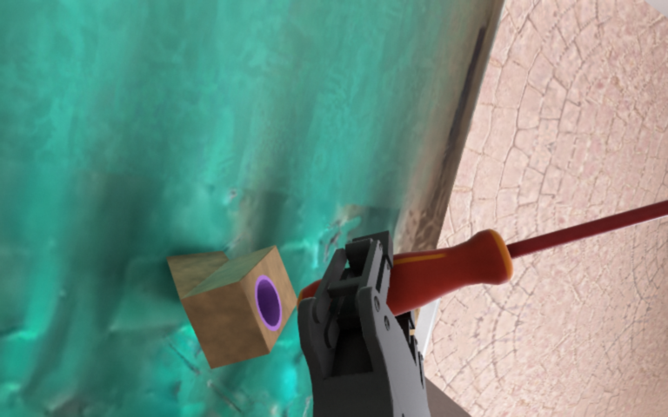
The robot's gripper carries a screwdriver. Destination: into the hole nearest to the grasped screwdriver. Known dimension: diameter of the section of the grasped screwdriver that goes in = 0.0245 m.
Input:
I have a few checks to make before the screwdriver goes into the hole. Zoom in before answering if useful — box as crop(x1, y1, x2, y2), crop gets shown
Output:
crop(200, 137, 480, 417)
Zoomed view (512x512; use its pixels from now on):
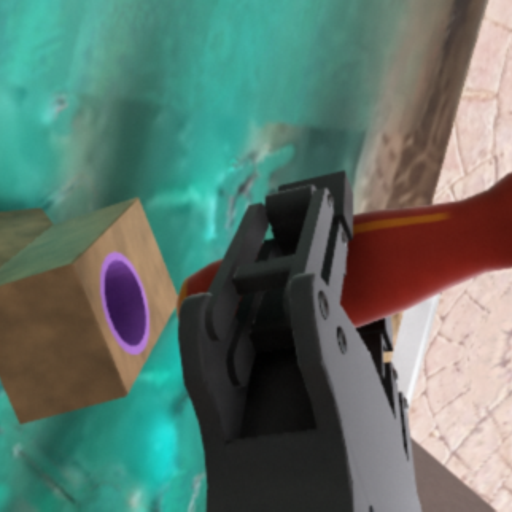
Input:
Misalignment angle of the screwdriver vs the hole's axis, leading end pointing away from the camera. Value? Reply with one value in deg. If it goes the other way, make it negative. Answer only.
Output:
-2
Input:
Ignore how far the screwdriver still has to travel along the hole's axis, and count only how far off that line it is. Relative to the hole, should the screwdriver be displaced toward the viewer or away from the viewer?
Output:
Away from the viewer
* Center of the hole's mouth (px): (126, 302)
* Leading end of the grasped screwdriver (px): (183, 317)
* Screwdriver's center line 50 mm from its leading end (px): (361, 267)
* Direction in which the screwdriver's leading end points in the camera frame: [-0.93, 0.31, 0.18]
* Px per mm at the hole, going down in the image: 3.4
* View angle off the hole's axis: 65°
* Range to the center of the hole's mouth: 22.2 cm
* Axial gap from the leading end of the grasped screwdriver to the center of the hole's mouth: 23 mm
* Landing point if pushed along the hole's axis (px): (108, 338)
